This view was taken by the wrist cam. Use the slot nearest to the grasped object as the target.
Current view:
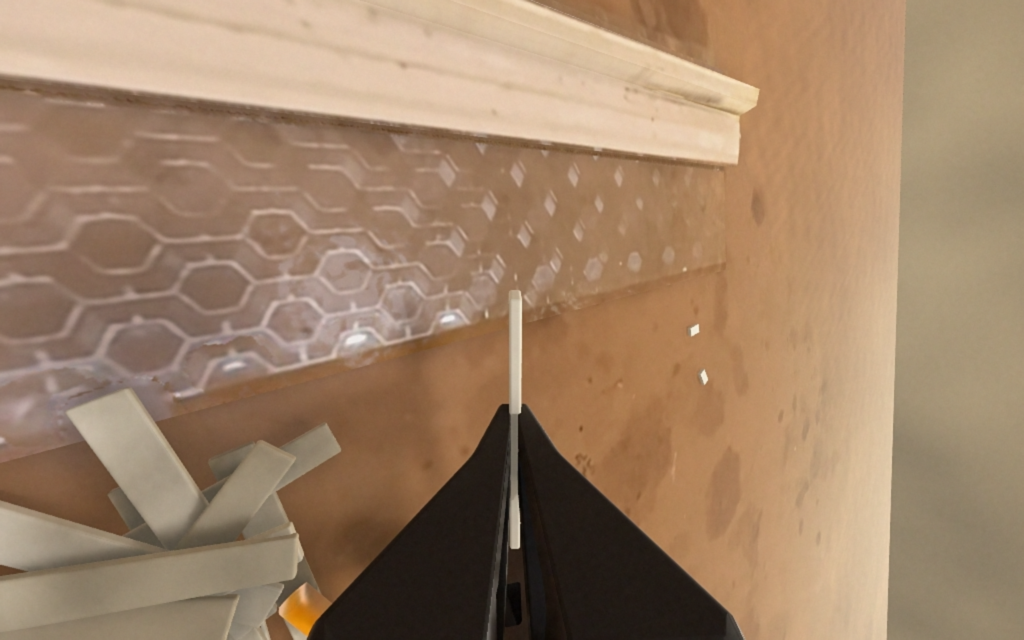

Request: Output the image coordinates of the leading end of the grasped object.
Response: (514, 534)
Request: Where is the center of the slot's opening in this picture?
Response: (512, 603)
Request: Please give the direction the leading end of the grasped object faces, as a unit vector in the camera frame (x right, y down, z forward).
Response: [0.00, 0.95, 0.31]
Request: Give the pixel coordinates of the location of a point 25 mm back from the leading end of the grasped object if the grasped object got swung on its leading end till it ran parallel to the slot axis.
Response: (495, 474)
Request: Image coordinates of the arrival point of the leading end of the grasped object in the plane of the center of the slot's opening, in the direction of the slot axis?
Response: (527, 574)
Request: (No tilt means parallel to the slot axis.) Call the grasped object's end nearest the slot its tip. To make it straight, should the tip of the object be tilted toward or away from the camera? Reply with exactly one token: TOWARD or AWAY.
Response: TOWARD
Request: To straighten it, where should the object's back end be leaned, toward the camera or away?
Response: It should be leaned away from the camera.
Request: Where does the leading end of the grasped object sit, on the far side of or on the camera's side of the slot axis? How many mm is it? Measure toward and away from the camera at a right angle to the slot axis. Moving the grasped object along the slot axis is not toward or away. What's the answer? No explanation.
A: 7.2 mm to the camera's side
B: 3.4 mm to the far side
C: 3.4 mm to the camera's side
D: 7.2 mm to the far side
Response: D
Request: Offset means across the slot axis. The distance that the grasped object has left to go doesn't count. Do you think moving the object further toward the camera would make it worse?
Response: No
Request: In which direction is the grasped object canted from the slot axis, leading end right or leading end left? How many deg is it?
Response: 13 deg left
